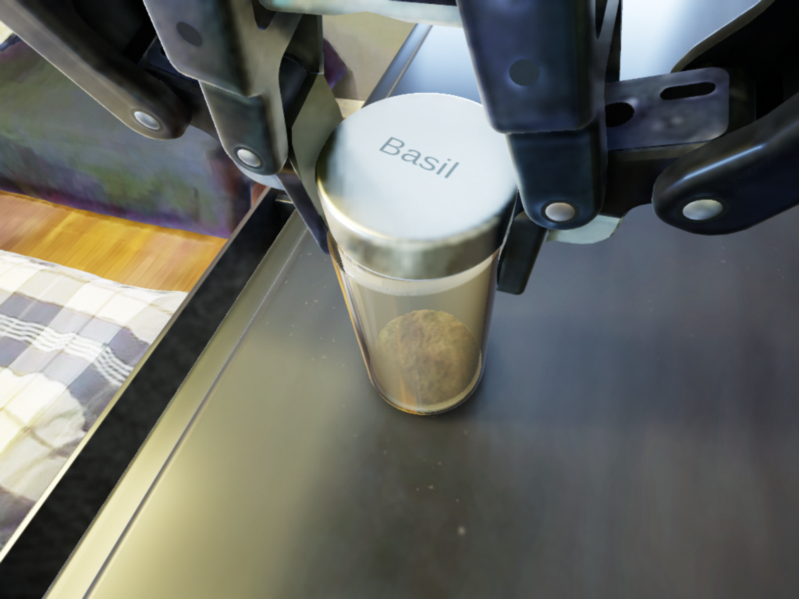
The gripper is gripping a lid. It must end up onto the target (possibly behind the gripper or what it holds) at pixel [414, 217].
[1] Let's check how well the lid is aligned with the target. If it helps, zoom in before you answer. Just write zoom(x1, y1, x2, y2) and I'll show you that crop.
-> zoom(230, 50, 580, 400)
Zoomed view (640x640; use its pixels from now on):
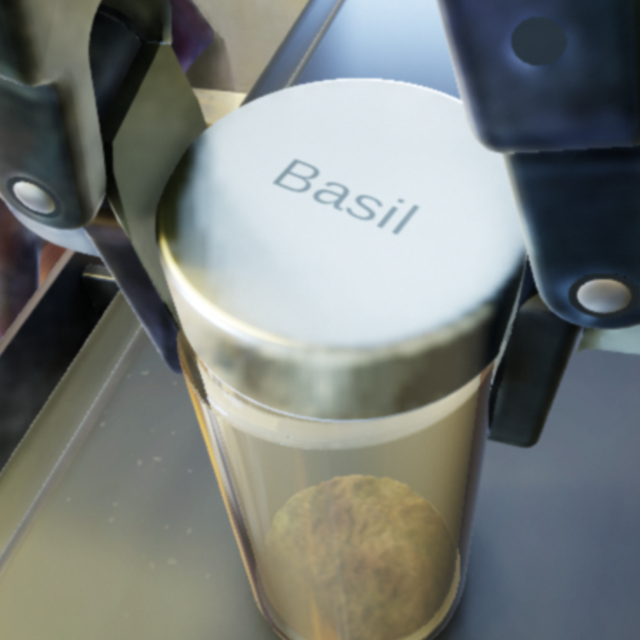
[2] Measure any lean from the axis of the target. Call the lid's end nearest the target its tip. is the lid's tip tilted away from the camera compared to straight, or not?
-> yes
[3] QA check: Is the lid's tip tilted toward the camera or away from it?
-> The tip is tilted 6° away from the camera.
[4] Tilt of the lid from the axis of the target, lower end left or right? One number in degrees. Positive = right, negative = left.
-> -1
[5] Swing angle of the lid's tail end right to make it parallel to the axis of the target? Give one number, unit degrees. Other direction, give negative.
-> -1
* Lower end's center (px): (348, 279)
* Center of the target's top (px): (336, 306)
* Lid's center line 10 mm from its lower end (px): (345, 220)
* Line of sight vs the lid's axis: 42°
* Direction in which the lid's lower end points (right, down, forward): [0.07, 0.50, 0.87]
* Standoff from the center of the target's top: 4.3 mm
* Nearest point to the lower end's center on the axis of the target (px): (334, 281)
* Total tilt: 6°
